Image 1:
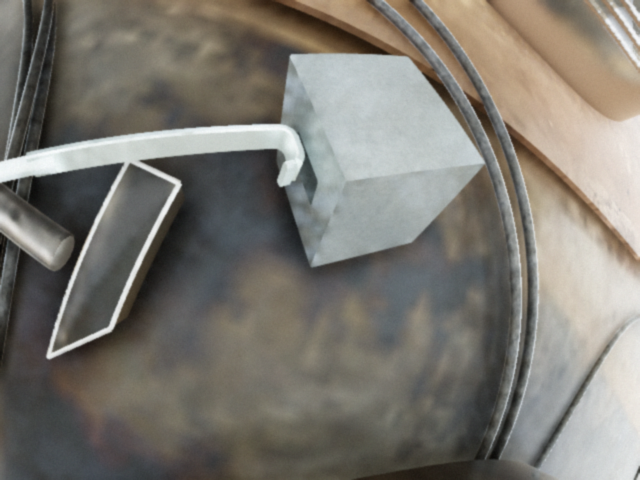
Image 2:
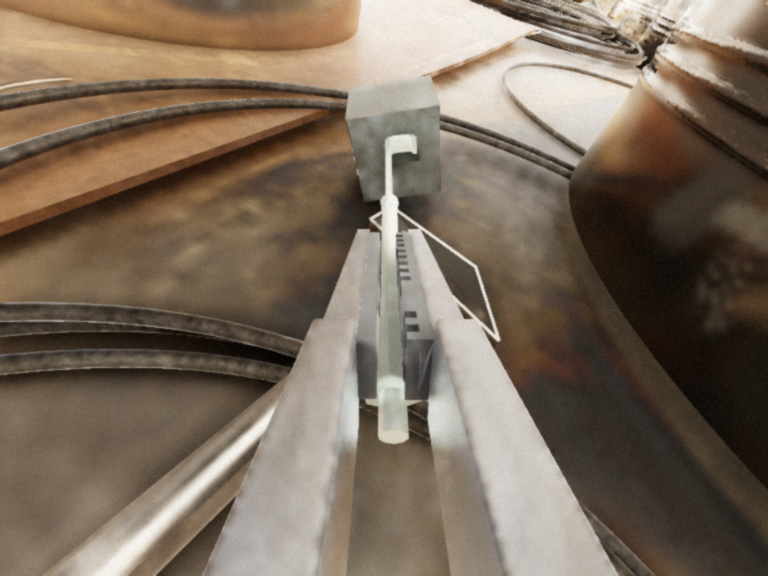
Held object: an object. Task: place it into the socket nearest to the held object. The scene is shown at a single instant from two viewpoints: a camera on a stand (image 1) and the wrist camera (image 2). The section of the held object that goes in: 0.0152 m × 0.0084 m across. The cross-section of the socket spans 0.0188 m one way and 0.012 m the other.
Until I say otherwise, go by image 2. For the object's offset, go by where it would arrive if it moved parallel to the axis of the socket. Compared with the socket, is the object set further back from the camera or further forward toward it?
Further forward
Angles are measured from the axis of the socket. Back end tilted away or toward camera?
toward
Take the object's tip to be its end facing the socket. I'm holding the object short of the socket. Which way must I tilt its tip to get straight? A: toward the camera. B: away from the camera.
A
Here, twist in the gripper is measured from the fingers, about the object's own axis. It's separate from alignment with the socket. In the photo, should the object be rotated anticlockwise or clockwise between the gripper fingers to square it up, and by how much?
It should be rotated 7.3° clockwise between the fingers.
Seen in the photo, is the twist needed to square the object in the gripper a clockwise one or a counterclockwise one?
It's a clockwise twist.
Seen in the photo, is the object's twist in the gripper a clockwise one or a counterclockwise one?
It's a counterclockwise twist.
